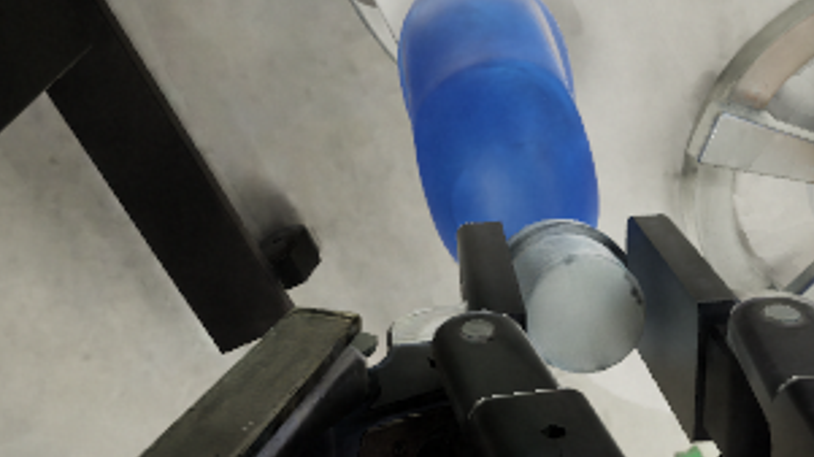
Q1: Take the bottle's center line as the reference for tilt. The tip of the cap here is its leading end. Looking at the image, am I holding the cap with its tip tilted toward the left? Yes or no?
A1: Yes

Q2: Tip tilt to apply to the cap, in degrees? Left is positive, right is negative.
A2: -7.5°

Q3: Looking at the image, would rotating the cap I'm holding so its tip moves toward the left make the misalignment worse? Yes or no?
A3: Yes

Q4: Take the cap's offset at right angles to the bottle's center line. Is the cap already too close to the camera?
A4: Yes

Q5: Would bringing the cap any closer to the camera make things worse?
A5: Yes

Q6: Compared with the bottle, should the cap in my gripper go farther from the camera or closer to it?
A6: It should go farther from the camera.

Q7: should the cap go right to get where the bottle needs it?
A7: no

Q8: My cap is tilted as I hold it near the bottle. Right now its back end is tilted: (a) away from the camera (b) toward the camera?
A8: b
